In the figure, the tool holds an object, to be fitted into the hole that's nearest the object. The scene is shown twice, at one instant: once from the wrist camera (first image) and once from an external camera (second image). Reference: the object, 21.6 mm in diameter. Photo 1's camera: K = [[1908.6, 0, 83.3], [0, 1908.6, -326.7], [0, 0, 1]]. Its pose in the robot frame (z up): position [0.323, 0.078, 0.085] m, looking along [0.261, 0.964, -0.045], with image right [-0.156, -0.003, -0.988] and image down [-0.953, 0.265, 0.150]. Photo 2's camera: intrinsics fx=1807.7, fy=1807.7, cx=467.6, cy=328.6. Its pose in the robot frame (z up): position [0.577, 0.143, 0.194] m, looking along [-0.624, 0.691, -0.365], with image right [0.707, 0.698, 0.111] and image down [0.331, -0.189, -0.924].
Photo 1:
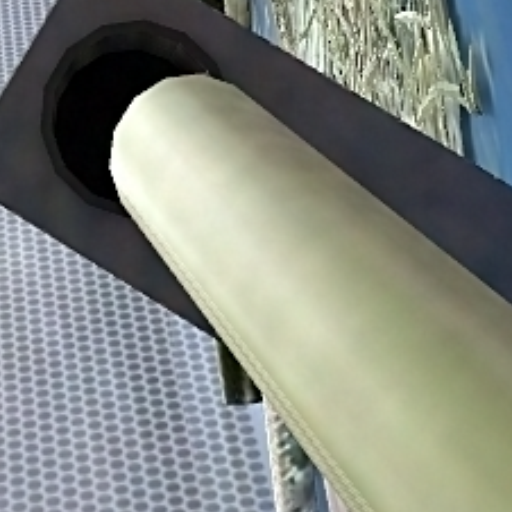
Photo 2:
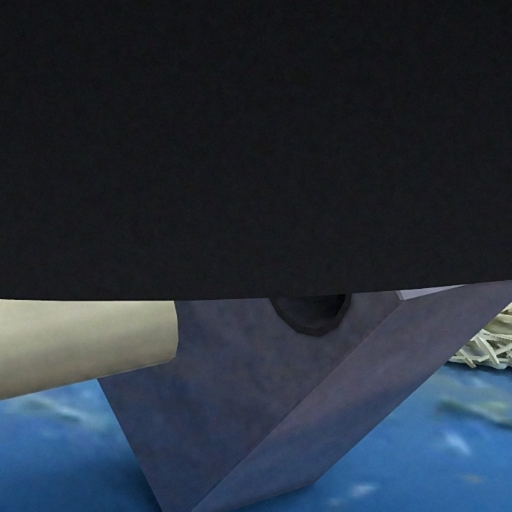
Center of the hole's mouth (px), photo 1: [136, 117]
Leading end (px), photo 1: [190, 156]
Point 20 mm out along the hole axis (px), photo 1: [141, 111]
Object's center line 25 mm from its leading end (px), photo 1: [238, 205]
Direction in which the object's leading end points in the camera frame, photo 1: [-0.17, 0.02, 0.99]
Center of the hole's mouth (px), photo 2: [304, 265]
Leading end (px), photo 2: [156, 305]
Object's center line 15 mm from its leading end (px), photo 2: [78, 321]
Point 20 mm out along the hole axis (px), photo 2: [222, 282]
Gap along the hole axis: 29.4 mm
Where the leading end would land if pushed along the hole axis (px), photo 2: [279, 278]
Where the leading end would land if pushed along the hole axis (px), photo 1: [178, 160]
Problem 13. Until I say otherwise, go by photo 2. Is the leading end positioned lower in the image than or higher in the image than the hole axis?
Lower
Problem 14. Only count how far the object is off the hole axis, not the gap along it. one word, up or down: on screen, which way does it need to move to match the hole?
up
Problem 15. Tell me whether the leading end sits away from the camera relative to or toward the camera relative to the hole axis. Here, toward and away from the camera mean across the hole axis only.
Away
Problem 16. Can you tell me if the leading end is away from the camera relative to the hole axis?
Yes
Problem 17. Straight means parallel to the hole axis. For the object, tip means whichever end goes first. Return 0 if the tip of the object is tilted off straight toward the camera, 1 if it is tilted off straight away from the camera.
0
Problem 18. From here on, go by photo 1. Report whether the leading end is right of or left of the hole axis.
Right
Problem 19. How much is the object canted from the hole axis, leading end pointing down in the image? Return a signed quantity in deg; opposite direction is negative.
-14
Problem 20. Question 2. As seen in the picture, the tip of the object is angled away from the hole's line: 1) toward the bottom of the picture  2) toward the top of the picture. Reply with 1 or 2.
2
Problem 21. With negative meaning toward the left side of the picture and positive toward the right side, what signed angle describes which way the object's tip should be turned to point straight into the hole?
+10°
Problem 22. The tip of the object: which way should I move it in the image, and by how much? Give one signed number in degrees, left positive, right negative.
-10°
